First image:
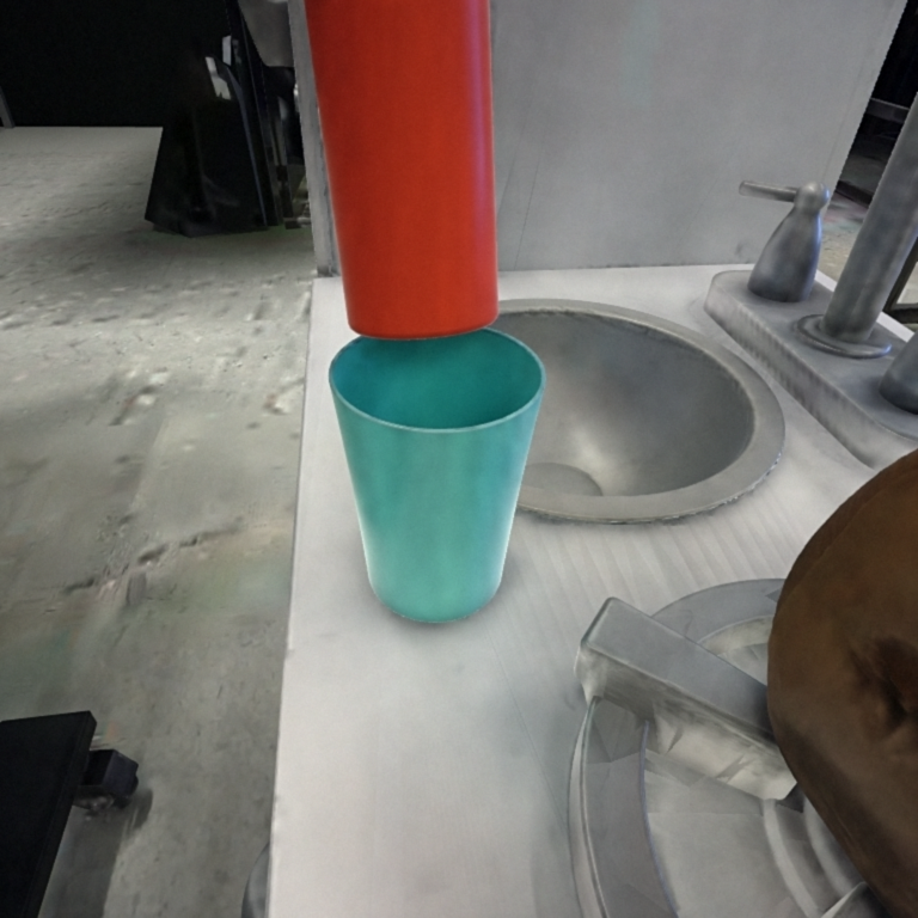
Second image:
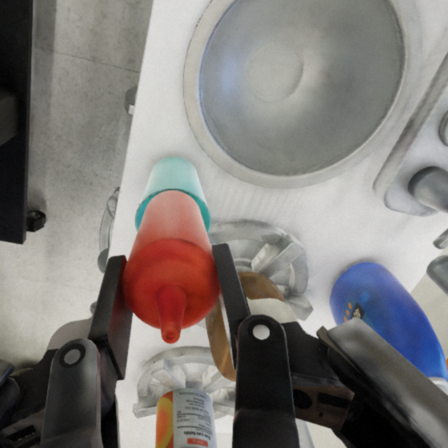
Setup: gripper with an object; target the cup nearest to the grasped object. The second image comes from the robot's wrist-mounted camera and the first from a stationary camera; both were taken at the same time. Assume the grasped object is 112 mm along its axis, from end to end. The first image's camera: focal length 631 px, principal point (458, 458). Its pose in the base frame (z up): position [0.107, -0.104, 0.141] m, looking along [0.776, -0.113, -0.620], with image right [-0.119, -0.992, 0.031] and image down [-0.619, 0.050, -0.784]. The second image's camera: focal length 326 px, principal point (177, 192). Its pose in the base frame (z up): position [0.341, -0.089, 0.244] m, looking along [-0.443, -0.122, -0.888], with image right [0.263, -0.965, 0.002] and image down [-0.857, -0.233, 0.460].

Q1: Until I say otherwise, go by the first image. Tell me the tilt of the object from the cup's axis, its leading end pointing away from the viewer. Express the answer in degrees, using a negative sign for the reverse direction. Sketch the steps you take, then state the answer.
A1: If it were straight, the object would be seen about 64° from end-on
It's seen about 78° from end-on
Its back end leans 78 - 64 = 14° away from the viewer, so its leading end points toward the viewer
So: -14
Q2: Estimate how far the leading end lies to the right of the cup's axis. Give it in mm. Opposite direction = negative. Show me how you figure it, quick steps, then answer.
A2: Leading end at (424, 323), cup at (437, 368)
Gap along the axis ≈ 7.1 mm
Pushed straight in, it lands at (424, 351)
Its miss has a component of 13.7 px to the left
Scale that way ≈ 4.34 px/mm
Offset = 13.7 / 4.34 = 3.2 mm
So: -3.2
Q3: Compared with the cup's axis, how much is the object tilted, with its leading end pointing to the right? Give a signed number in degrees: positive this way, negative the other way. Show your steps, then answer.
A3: Leading end at (424, 323)
50 mm back along its center line: (403, 69)
If it were straight, that would be at (423, 68)
The difference has a component of 22.0 px to the left
At about 5.33 px/mm, that's 22.0 / 5.33 = 4.1 mm
Its back end leans asin(4.1 / 50) = 5° that way, so its leading end points to the right
So: +5
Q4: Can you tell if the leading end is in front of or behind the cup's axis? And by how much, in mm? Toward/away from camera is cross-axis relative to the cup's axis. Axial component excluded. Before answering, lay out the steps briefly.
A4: The first image: leading end at (424, 323), cup at (437, 368)
The second image: leading end at (172, 217), cup at (173, 222)
Let g be the gap along the axis, d the offset away from the first image's camera, and s the offset to the right in the first image
s ≈ -3.2 mm
In the first image it looks 10.1 mm out along the axis: 0.86 g + 0.5 d + 0.01 s = 10.1
In the second image it looks -3.3 mm out along the axis: 0.54 g - 0.8 d + 0.27 s = -3.3
Solving: g = 7.2 mm, d = 7.9 mm
So: Behind, 7.9 mm
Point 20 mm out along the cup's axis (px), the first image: (438, 283)
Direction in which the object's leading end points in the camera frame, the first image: [0.06, 0.91, 0.41]
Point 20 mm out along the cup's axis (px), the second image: (172, 241)
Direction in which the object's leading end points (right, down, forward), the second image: [-0.01, -0.21, 0.98]
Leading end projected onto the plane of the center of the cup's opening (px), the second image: (172, 211)
